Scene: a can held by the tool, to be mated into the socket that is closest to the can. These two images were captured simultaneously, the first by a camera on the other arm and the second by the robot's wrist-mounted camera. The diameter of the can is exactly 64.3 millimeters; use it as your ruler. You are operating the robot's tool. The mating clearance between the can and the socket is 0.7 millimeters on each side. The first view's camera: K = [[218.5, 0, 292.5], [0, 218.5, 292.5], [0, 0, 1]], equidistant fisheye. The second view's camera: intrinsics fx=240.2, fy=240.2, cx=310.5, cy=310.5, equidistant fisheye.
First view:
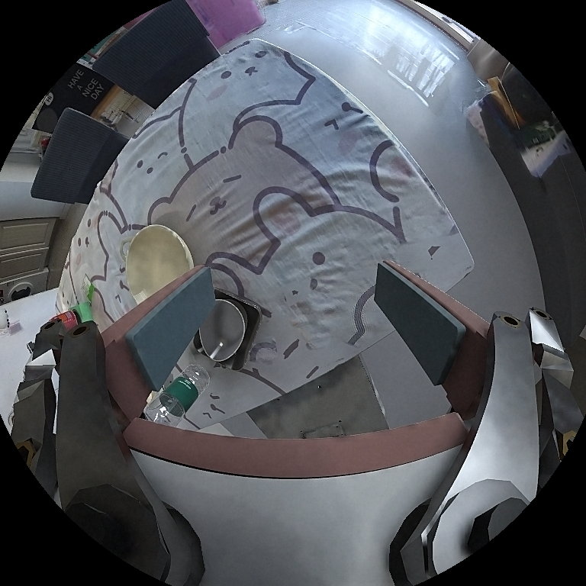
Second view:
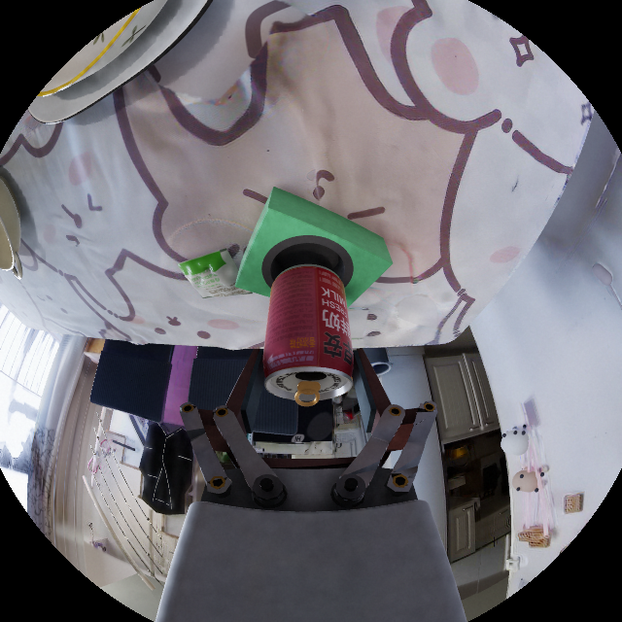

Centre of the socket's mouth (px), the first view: [77, 321]
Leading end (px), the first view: [73, 319]
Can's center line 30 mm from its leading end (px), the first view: [66, 322]
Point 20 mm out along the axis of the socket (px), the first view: [72, 323]
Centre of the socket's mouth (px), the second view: [307, 272]
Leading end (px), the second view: [307, 290]
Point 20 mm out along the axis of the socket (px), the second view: [307, 289]
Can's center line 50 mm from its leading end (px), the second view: [308, 339]
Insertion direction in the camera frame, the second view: [-0.01, -0.80, 0.60]
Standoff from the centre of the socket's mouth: 1.26 cm
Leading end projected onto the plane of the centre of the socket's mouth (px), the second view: [307, 280]
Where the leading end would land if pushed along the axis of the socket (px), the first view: [75, 318]
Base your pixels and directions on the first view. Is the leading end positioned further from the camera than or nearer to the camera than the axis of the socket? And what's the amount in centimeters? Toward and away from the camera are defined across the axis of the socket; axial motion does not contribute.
Further, 0.42 cm
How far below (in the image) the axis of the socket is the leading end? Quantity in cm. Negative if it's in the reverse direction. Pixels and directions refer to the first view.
-0.92
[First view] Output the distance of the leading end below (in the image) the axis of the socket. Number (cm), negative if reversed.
-0.92
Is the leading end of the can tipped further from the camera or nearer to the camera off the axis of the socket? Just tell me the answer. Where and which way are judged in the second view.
Further
